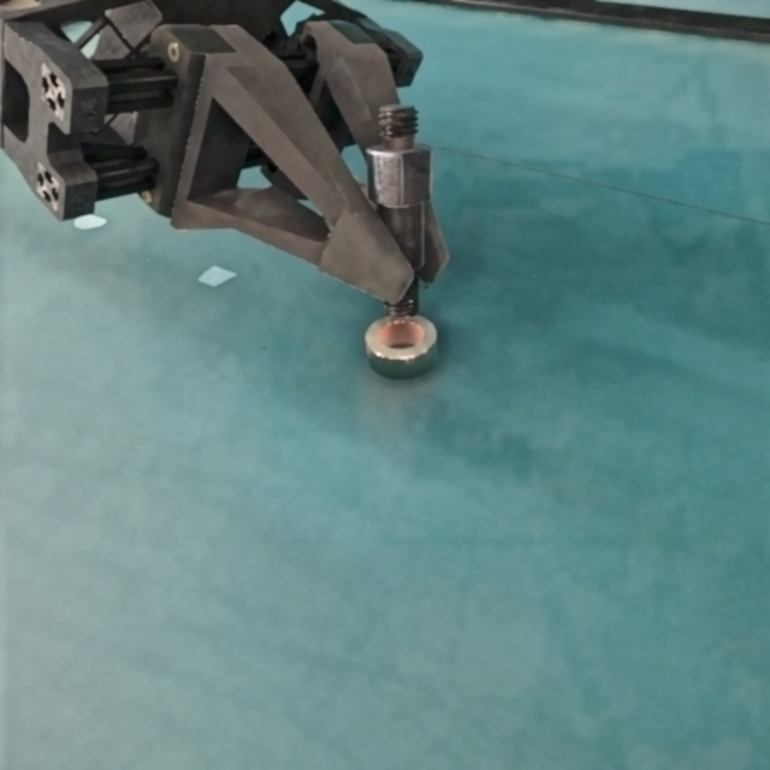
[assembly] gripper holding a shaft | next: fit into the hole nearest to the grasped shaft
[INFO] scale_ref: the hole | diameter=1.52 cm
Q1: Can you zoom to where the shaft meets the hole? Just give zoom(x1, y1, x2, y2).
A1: zoom(220, 160, 450, 390)
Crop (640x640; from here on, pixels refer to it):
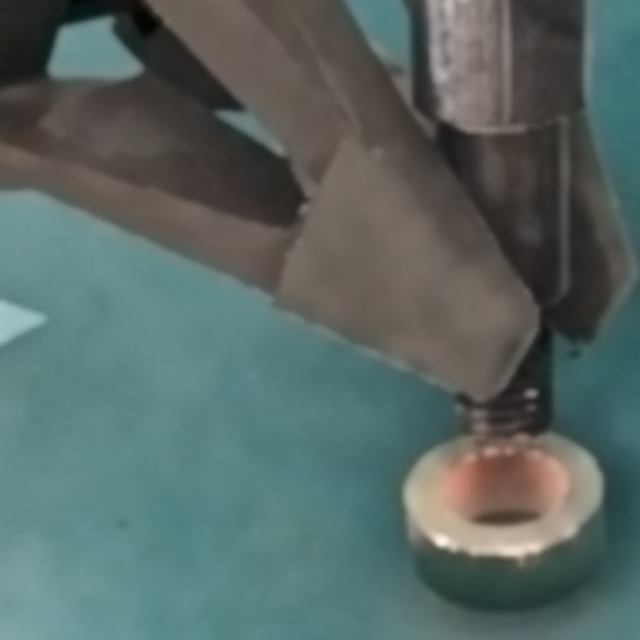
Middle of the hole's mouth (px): (503, 487)
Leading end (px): (502, 432)
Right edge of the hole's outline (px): (564, 482)
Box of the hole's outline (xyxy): [443, 449, 563, 526]
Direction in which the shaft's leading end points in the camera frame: [0.02, 0.87, 0.48]
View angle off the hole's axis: 51°
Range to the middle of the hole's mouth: 23.6 cm
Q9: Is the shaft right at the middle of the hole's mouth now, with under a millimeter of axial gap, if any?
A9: No
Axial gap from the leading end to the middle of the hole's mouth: 8.4 mm
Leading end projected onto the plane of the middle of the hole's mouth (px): (506, 486)
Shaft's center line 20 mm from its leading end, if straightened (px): (492, 295)
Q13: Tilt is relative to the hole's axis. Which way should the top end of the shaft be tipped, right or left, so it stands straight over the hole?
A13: It should be tipped left.
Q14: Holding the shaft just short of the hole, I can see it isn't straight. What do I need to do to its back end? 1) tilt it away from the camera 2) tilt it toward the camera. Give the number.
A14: 2
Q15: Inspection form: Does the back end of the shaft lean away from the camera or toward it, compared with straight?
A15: The back end leans 14° away from the camera.
